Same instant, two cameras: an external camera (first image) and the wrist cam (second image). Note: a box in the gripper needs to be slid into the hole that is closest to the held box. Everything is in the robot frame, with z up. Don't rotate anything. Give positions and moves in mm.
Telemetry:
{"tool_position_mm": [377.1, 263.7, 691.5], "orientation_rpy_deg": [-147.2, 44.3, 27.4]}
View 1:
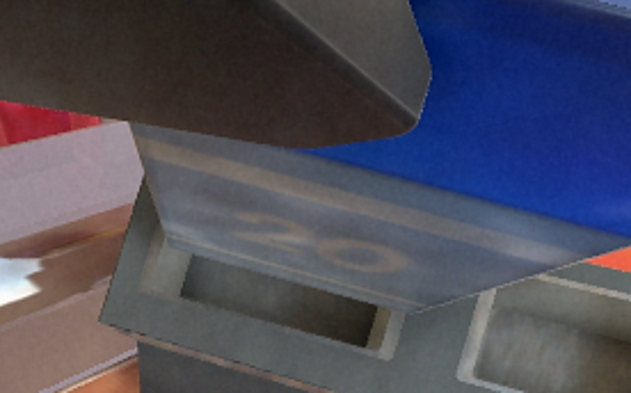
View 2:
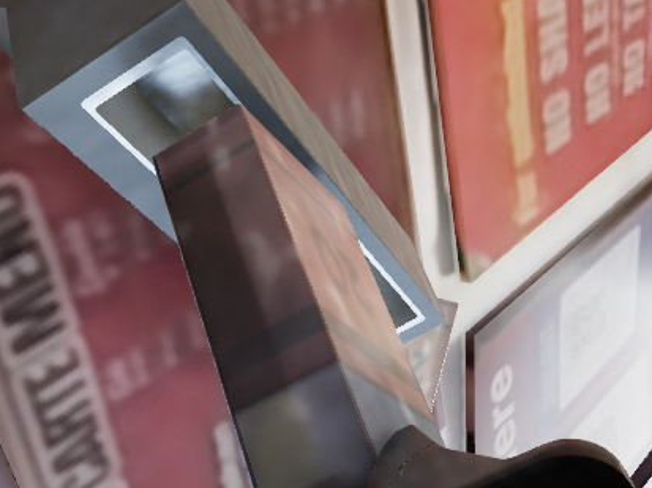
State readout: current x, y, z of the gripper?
[377.1, 263.7, 691.5]
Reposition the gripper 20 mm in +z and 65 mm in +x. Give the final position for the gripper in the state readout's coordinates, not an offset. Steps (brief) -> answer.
Now at [377.1, 263.7, 691.5]
Move by [65.0, 0.0, 20.0]
x: 377.1 + 65.0 = 442.1
y: 263.7 + 0.0 = 263.7
z: 691.5 + 20.0 = 711.5
=> [442.1, 263.7, 711.5]
